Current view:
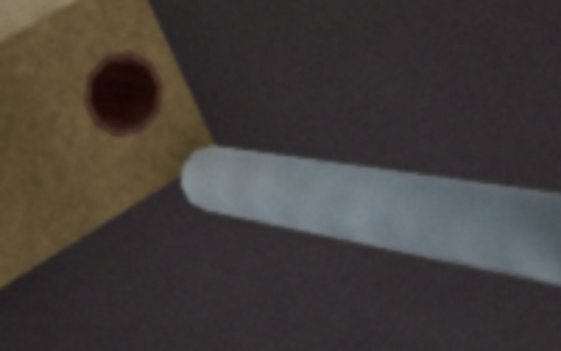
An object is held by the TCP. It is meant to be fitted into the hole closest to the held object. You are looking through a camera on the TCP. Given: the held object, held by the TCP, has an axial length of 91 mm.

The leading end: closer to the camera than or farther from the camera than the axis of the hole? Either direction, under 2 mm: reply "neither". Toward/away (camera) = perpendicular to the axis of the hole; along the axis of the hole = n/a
farther

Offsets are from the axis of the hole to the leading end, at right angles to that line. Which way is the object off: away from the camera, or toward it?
away

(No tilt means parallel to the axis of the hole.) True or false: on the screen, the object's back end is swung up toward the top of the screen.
True

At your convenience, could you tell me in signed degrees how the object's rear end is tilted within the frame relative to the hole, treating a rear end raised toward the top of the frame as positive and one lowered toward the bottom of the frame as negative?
+4°

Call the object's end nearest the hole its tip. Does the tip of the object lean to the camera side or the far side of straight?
It leans to the camera side, by 4°.

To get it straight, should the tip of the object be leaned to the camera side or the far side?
Lean it 4° to the far side.

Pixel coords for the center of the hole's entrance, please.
(124, 94)

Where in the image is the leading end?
(205, 177)

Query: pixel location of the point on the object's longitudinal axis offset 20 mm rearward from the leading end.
(324, 198)

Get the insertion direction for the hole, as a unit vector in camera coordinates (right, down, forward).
[-0.43, -0.12, 0.90]

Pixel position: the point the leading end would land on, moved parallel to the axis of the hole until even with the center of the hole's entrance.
(201, 176)

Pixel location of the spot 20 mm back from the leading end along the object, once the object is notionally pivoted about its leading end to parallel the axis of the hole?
(307, 209)
